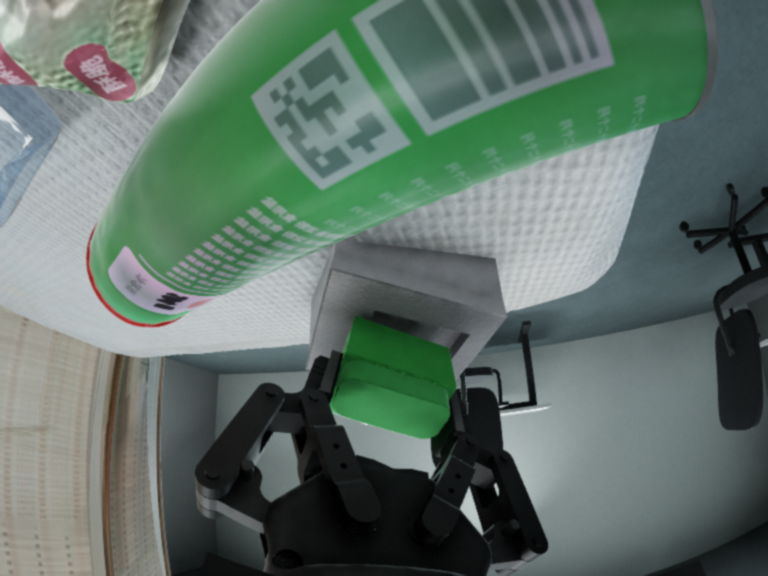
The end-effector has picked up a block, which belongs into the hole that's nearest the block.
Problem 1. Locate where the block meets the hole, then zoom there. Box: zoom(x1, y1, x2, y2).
zoom(260, 210, 520, 470)
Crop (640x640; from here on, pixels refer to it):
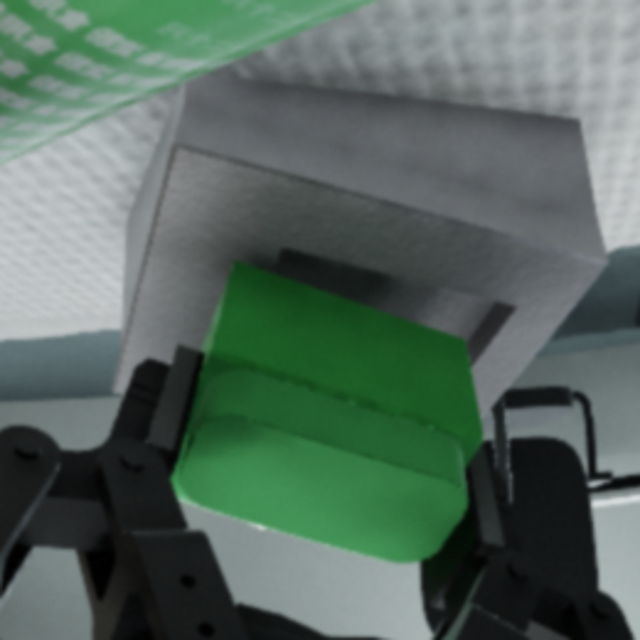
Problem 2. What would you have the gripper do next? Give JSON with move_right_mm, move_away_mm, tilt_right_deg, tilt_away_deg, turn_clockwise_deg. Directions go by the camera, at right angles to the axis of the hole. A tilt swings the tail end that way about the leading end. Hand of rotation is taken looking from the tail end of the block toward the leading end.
{"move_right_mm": 13.1, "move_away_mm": -0.4, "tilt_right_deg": 0, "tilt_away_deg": 18, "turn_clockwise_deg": -2}
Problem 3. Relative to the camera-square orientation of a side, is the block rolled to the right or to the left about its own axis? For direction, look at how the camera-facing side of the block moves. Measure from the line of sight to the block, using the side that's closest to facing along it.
right
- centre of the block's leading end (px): (311, 390)
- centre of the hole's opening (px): (362, 349)
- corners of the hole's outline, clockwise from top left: (282, 246), (517, 306), (424, 427), (224, 383)
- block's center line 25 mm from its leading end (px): (306, 453)
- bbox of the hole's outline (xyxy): [224, 246, 517, 427]
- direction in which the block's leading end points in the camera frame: [0.05, -0.40, 0.92]
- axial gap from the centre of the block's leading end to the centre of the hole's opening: 14.1 mm
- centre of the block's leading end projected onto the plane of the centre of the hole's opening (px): (314, 347)
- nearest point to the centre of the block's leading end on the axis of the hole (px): (361, 391)
